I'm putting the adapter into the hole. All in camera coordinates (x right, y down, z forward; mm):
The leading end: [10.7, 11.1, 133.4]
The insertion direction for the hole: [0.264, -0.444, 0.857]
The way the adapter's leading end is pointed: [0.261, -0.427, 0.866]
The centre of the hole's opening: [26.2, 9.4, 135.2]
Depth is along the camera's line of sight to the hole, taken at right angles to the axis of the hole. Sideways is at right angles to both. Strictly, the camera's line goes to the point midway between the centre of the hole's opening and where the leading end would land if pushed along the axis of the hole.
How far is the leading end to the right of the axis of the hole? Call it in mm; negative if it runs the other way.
-14
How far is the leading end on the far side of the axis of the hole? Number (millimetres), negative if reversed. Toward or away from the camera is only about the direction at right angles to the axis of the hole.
3
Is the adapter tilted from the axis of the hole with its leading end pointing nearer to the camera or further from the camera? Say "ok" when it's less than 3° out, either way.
ok
